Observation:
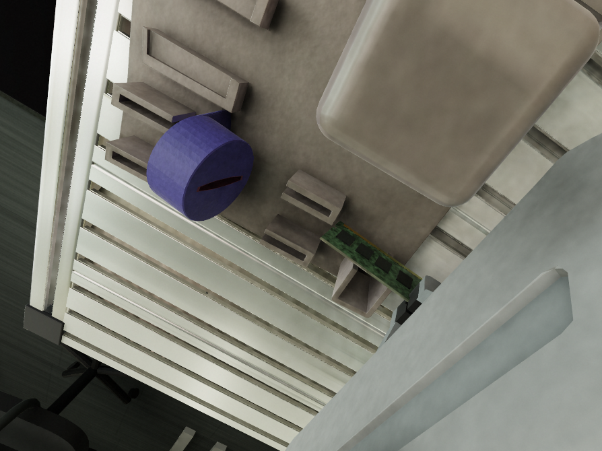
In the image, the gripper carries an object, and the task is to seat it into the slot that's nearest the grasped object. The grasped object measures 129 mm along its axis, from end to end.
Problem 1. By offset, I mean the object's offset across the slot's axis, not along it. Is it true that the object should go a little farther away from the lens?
No

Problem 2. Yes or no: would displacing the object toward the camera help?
Yes

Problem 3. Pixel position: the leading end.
(330, 228)

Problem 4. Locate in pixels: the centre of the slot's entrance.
(222, 182)

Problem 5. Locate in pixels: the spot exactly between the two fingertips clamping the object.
(422, 299)

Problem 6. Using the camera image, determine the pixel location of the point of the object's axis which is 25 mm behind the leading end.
(365, 253)

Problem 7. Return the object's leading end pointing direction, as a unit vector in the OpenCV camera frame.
[-0.81, -0.58, 0.11]

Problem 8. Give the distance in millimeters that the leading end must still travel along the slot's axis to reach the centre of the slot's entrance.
62 mm

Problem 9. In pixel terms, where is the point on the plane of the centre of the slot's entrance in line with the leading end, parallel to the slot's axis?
(249, 171)
